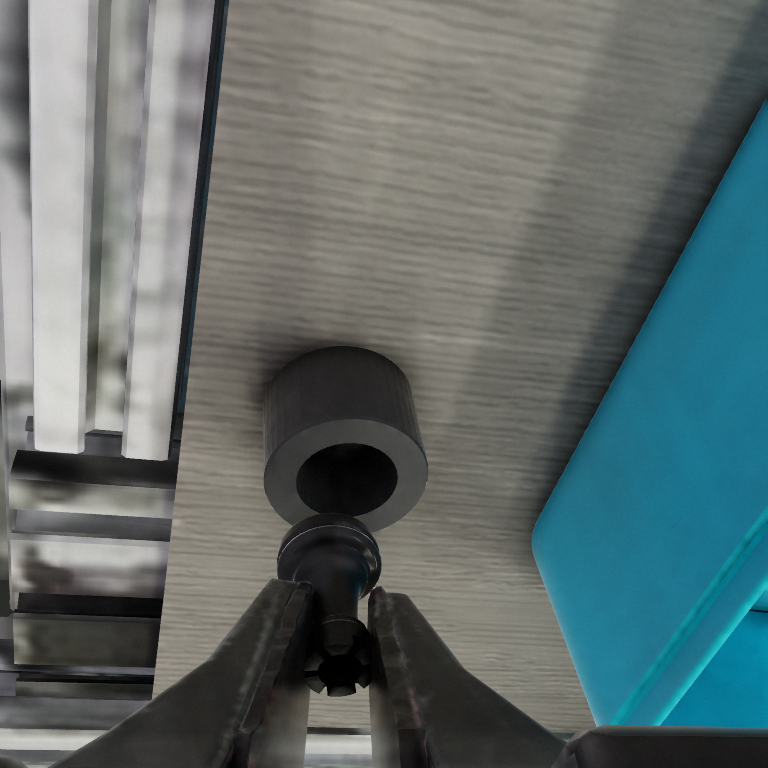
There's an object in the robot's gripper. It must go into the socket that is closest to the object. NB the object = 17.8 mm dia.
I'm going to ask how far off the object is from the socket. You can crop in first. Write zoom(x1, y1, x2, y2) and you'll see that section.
zoom(20, 320, 460, 760)
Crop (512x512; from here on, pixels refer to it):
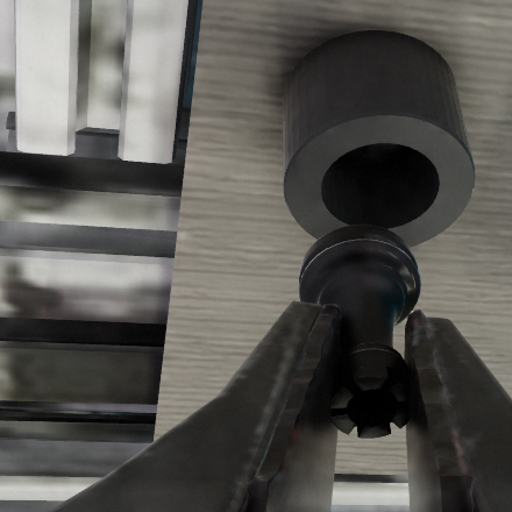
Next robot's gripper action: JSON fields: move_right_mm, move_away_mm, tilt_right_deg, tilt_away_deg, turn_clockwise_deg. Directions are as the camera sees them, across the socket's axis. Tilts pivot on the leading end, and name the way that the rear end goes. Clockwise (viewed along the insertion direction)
{"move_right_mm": 4.7, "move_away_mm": 0.0, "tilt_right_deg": -1, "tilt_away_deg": 8, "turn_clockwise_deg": 0}
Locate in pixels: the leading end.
(358, 268)
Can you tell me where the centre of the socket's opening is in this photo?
(380, 187)
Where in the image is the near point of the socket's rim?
(376, 143)
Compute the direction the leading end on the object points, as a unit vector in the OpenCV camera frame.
[-0.12, -0.49, 0.86]
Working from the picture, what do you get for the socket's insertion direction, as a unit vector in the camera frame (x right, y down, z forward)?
[-0.11, -0.61, 0.79]
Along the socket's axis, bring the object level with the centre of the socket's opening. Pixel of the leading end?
(351, 191)
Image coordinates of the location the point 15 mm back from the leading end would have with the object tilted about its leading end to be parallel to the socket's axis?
(364, 350)
